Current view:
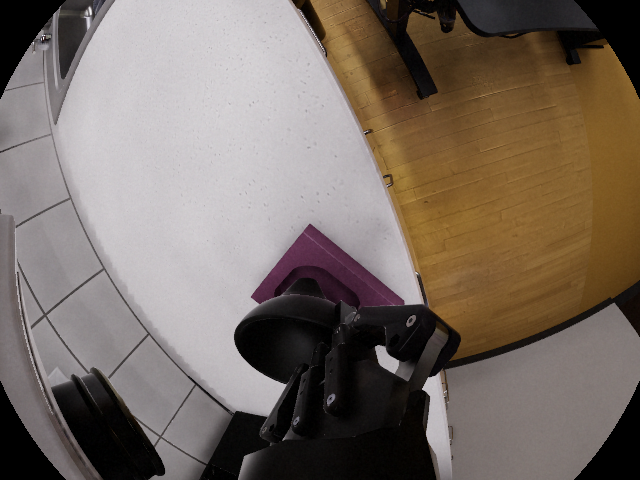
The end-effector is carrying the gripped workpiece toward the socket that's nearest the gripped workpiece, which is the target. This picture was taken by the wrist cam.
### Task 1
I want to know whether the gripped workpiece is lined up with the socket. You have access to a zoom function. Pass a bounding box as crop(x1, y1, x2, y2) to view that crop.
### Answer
crop(240, 250, 400, 410)
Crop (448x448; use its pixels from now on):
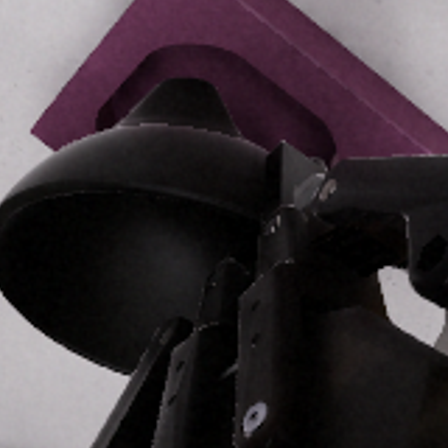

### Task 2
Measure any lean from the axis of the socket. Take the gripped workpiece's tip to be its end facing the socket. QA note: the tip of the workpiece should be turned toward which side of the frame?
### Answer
Right

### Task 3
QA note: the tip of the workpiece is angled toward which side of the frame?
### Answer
Left

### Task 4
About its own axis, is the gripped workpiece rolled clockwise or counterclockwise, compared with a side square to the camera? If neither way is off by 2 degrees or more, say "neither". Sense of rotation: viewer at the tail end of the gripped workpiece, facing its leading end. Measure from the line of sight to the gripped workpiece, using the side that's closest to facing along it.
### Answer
Clockwise

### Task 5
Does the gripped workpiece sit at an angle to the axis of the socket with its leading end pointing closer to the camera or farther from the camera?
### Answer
Closer

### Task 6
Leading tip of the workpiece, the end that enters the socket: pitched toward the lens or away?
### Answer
Toward the lens

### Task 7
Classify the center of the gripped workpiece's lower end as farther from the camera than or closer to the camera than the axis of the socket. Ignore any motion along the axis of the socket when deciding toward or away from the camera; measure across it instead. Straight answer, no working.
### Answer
Farther

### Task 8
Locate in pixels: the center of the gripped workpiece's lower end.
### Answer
x=204, y=169

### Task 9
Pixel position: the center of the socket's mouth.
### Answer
x=211, y=150

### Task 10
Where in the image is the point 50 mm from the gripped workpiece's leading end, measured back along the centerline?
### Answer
x=175, y=280

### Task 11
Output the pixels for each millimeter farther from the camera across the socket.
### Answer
1.9

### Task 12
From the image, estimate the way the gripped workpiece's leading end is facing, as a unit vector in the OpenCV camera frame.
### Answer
[0.17, -0.50, 0.85]

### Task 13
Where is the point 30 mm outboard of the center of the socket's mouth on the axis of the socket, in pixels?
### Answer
x=188, y=205

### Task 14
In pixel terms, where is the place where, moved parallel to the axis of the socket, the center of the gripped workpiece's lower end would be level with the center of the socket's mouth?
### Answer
x=210, y=156
